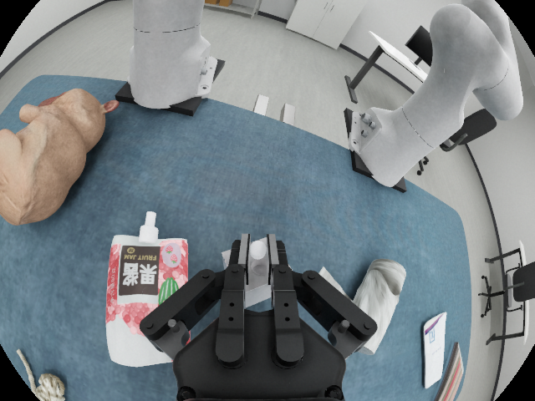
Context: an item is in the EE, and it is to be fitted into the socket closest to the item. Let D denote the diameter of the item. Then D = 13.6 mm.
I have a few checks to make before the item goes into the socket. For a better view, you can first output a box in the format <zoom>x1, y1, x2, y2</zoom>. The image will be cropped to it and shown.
<zoom>210, 190, 310, 290</zoom>
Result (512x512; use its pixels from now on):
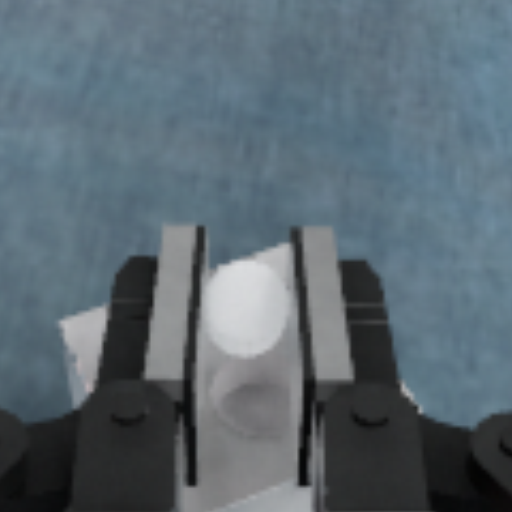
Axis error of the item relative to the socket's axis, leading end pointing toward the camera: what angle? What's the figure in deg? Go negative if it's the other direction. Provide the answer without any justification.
-27
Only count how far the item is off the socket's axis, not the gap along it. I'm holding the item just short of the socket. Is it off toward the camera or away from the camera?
It's off away from the camera.
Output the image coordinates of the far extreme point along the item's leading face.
(247, 281)
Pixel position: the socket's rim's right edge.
(314, 394)
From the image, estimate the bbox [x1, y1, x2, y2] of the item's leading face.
[206, 281, 283, 357]
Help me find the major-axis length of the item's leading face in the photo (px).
78 px
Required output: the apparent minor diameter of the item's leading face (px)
75 px
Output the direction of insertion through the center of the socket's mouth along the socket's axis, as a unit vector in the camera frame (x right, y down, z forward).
[-0.05, 0.77, 0.64]
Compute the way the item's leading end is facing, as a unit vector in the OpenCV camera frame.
[-0.06, 0.40, 0.91]
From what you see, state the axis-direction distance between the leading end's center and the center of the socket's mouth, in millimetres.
13.0 mm
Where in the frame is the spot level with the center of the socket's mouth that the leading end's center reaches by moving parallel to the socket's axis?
(243, 360)
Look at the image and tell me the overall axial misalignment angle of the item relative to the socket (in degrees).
27°
